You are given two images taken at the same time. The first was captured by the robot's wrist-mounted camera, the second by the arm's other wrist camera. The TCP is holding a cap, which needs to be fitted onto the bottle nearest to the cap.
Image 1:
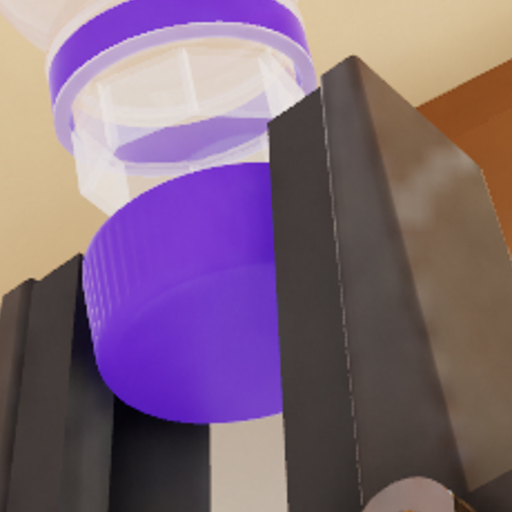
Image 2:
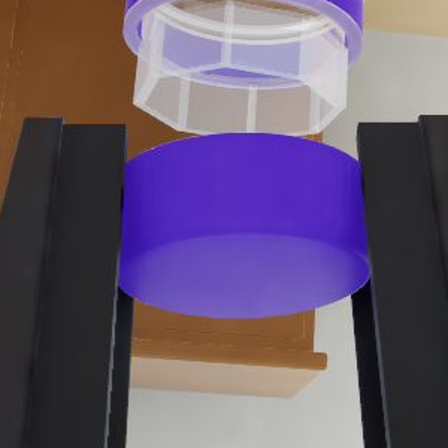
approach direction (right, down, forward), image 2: [0.05, -0.94, 0.34]
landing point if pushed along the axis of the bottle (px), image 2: (247, 108)
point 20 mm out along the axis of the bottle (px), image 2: (227, 258)
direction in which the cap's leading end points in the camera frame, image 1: [-0.18, -0.69, 0.70]

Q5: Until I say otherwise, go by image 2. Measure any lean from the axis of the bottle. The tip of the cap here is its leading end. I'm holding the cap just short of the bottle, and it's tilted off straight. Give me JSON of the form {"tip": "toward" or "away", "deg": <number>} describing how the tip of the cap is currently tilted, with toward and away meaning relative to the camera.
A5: {"tip": "away", "deg": 8}

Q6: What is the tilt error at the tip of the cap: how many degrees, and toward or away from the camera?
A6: 8° away from the camera
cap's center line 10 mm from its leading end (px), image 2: (243, 265)
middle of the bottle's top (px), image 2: (238, 105)
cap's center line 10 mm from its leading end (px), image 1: (245, 333)
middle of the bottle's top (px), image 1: (200, 171)

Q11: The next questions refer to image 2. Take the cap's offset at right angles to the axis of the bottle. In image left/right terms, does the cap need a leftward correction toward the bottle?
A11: Yes

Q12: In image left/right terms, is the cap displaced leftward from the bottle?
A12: No

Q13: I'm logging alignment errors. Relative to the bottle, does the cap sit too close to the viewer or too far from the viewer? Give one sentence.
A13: It sits too far from the viewer.

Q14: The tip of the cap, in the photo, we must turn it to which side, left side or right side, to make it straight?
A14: right

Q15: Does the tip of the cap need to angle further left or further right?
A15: Further right
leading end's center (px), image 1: (230, 255)
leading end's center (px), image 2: (242, 190)
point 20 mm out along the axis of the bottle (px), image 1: (232, 333)
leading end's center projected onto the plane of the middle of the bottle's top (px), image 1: (213, 169)

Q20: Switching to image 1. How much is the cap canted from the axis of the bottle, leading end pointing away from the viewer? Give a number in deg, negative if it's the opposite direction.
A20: 9

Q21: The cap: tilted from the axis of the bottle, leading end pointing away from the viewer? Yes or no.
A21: yes
